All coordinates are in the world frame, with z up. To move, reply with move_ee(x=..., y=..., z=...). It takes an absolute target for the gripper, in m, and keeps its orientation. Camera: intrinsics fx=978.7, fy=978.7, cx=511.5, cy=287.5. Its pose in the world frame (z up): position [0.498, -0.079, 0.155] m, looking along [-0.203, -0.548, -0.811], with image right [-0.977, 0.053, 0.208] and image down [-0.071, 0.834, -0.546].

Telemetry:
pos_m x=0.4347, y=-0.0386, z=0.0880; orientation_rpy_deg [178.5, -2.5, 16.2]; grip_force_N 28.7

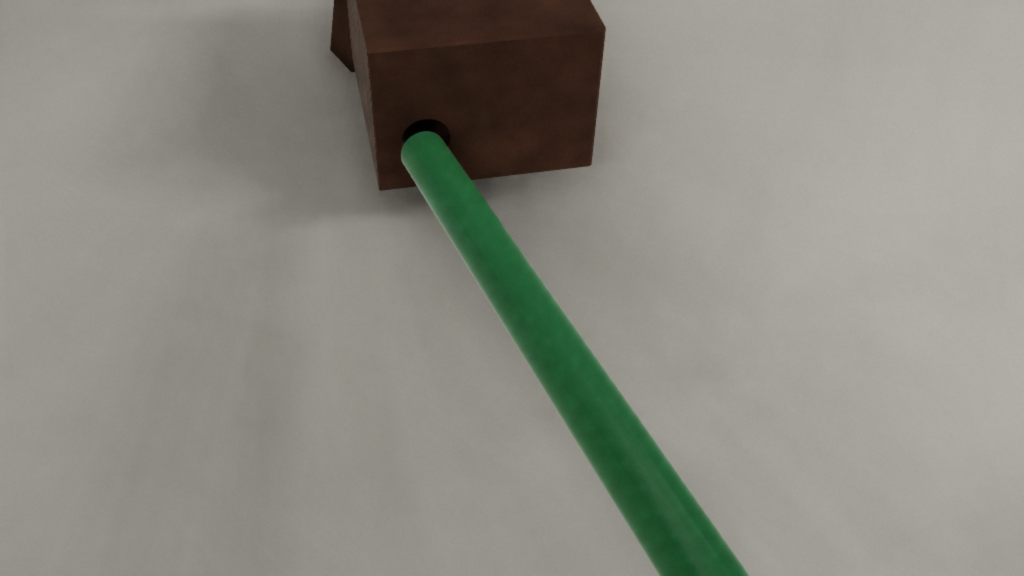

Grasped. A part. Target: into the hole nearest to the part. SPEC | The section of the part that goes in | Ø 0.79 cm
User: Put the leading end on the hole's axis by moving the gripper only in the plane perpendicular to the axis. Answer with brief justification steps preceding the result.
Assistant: Now at x=0.4347, y=-0.0386, z=0.0880
Move by x=-0.0023, y=0.0004, z=-0.0030
x: 0.4347 - 0.0023 = 0.4324
y: -0.0386 + 0.0004 = -0.0382
z: 0.0880 - 0.0030 = 0.0850
So: move_ee(x=0.4324, y=-0.0382, z=0.0850)
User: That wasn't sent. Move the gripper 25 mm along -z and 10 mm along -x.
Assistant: move_ee(x=0.4247, y=-0.0386, z=0.0630)
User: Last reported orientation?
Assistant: [178.5, -2.5, 16.2]
